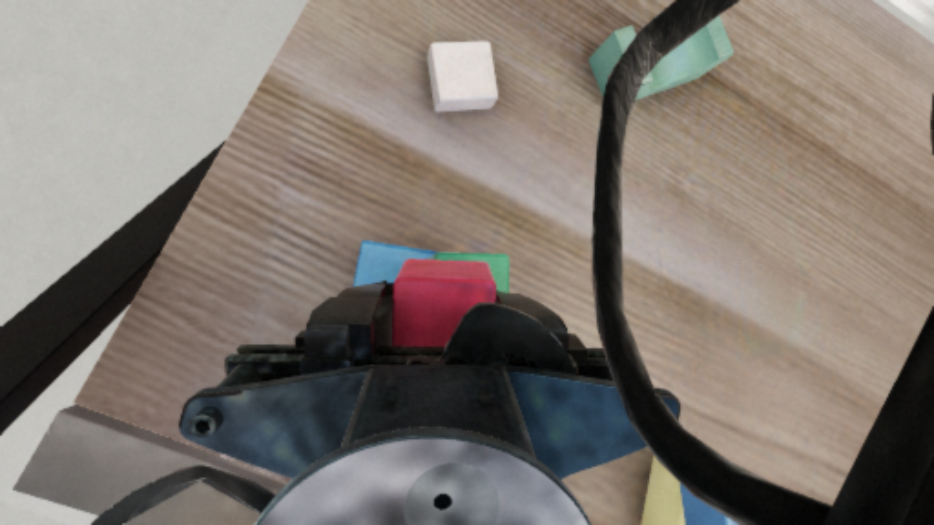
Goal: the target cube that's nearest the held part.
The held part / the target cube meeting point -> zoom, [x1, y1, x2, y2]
[270, 170, 530, 430]
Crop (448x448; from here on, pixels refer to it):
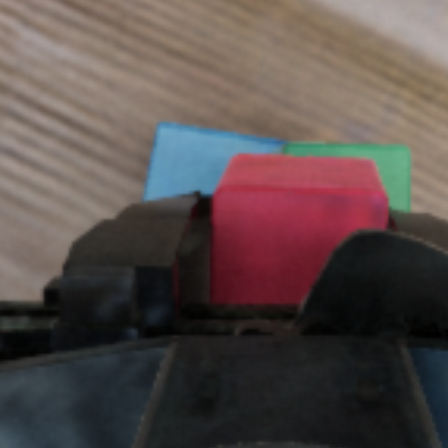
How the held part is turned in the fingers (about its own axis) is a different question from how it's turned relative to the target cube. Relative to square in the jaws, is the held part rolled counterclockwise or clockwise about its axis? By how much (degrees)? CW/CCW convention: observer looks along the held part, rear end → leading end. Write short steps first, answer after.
Across its leading end, its midline runs from [226, 223] to [370, 230]
Square in the fingers, that would run from [226, 225] to [370, 228]
So it's rolled about 2° clockwise
Final answer: clockwise, 2 deg
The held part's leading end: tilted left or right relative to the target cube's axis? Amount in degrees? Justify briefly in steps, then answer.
Leading end at [298, 226]
20 mm back along its center line: [298, 257]
If it were straight, that would be at [315, 228]
The difference has a component of 16.4 px left
At about 5.45 px/mm, that's 16.4 / 5.45 = 3.0 mm
Its rear end leans asin(3.0 / 20) = 9° that way, so its leading end points right
Final answer: right, 9 deg
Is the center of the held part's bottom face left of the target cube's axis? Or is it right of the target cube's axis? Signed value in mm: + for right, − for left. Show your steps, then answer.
Leading end at [298, 226], target cube at [347, 209]
Gap along the axis ≈ 8.8 mm
Pushed straight on, it lands at [292, 226]
Its miss has a component of 55.1 px left
Scale that way ≈ 4.52 px/mm
Offset = 55.1 / 4.52 = 12.2 mm
Final answer: -12.2
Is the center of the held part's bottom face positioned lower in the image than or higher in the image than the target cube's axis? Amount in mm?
lower, 3.6 mm
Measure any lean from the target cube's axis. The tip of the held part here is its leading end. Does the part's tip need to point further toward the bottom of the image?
Yes
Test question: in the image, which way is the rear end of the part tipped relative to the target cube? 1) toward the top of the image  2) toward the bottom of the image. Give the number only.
2
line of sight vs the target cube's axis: 12 deg
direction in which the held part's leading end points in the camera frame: [-0.05, -0.19, 0.98]
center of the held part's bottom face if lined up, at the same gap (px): [356, 209]
